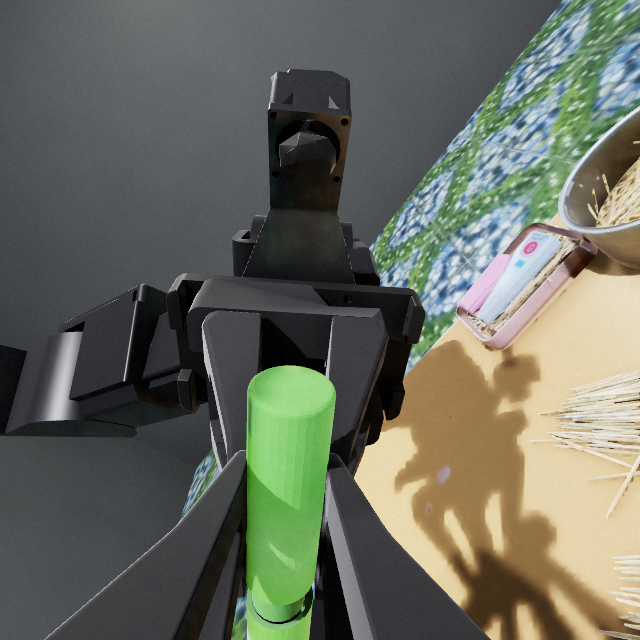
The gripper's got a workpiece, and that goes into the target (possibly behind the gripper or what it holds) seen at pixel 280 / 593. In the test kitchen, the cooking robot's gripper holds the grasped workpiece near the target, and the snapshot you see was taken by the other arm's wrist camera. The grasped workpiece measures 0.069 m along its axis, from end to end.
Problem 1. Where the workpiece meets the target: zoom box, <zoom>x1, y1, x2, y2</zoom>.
<zoom>130, 380, 390, 640</zoom>
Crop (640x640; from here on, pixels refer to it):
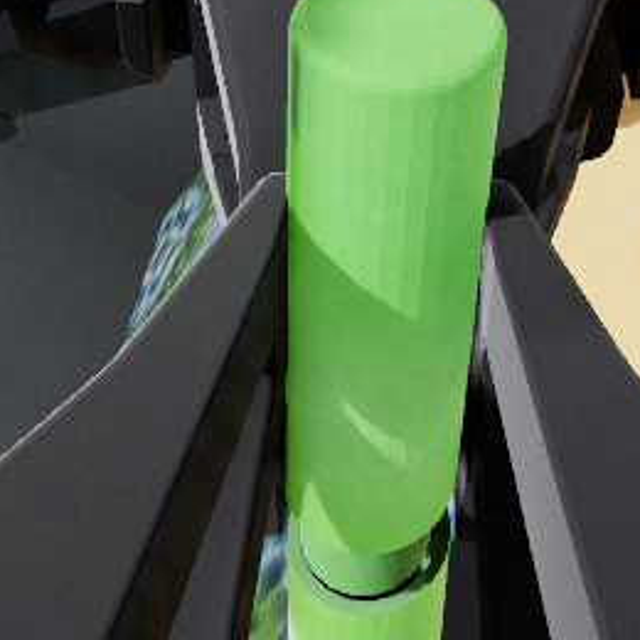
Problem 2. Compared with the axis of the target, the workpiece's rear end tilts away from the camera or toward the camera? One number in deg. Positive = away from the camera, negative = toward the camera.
1
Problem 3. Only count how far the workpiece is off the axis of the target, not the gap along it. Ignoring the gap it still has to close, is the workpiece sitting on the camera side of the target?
Yes
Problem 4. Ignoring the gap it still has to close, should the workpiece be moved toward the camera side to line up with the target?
No
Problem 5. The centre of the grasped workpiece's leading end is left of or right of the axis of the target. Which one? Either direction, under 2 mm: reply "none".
none
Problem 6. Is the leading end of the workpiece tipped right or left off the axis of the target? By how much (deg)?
1 degree left
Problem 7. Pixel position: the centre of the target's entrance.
(369, 526)
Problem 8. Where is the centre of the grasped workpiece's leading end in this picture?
(365, 526)
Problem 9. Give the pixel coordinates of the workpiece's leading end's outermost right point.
(430, 527)
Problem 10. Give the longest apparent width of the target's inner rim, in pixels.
144
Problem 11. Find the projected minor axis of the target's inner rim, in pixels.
136
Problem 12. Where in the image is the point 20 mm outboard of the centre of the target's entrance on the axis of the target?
(374, 409)
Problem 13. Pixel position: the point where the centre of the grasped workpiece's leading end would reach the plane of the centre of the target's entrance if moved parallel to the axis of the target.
(365, 542)
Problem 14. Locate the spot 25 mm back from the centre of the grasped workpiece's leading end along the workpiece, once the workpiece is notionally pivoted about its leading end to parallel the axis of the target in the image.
(372, 374)
